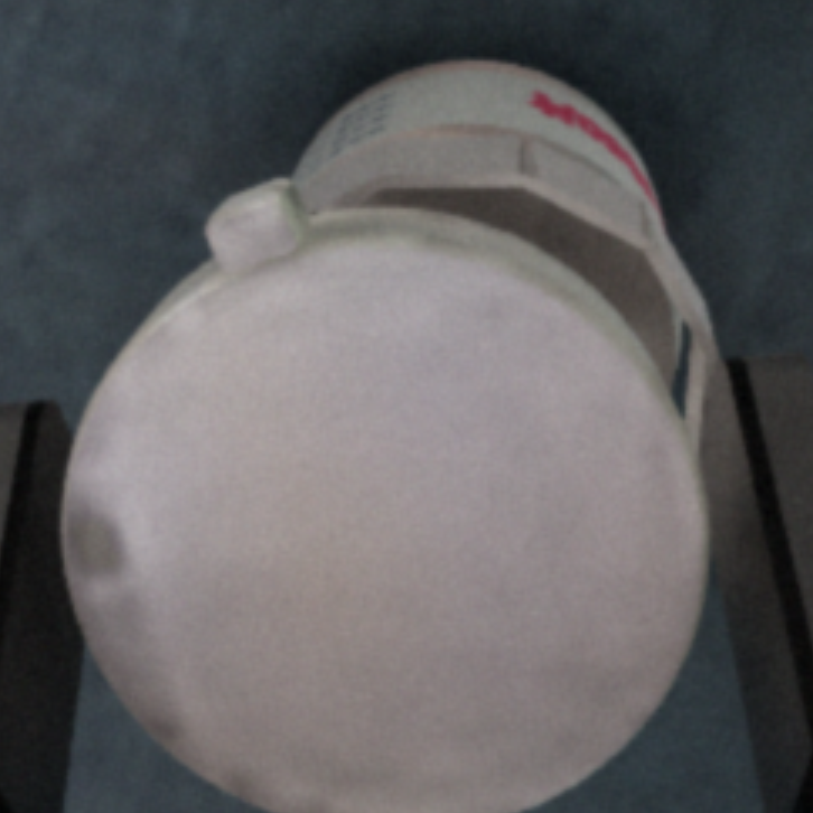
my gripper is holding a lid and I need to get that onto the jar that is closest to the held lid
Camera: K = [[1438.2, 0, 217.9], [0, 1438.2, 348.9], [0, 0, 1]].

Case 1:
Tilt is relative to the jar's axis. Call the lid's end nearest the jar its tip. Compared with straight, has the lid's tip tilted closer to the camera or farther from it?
Farther from the camera.
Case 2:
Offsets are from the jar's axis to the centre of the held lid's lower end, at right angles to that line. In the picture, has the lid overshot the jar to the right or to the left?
It has overshot to the left.
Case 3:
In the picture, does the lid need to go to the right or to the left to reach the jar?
It needs to go to the right.
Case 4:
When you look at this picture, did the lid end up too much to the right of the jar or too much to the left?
left
